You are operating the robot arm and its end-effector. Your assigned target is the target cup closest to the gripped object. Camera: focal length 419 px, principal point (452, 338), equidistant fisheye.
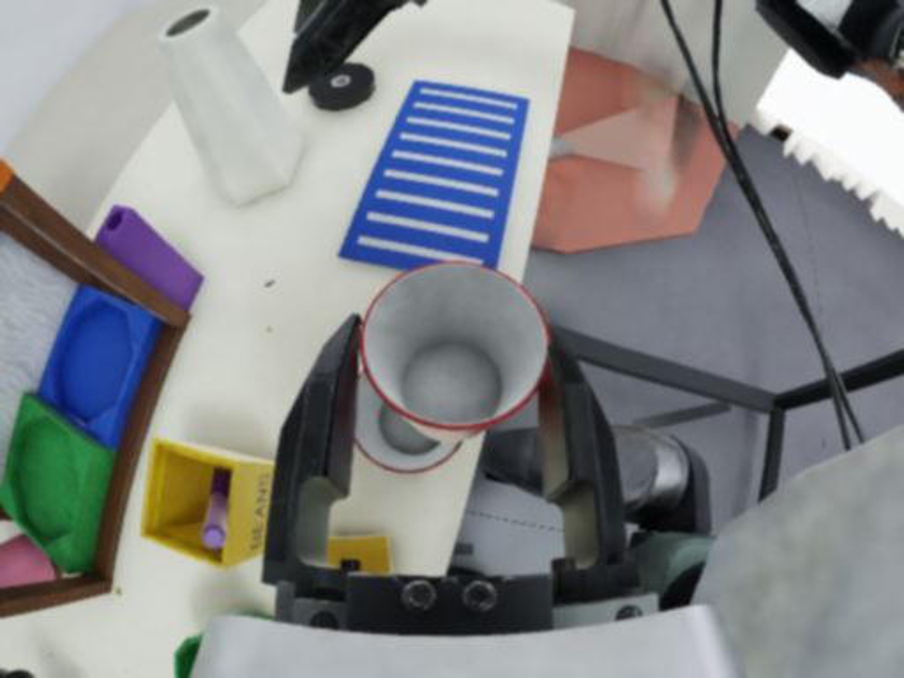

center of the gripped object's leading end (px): (450, 398)
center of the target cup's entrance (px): (408, 410)
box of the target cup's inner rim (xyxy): [350, 354, 466, 469]
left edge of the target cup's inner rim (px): (350, 409)
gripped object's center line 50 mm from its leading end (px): (455, 336)
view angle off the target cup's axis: 9°
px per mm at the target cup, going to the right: 2.3
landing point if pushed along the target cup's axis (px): (449, 405)
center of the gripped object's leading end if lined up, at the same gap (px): (404, 404)
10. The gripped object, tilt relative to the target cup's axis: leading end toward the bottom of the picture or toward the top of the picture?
down
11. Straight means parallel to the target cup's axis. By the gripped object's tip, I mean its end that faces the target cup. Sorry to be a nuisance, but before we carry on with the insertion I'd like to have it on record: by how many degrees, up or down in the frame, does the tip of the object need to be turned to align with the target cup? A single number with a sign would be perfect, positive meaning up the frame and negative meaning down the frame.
+11°
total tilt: 11°
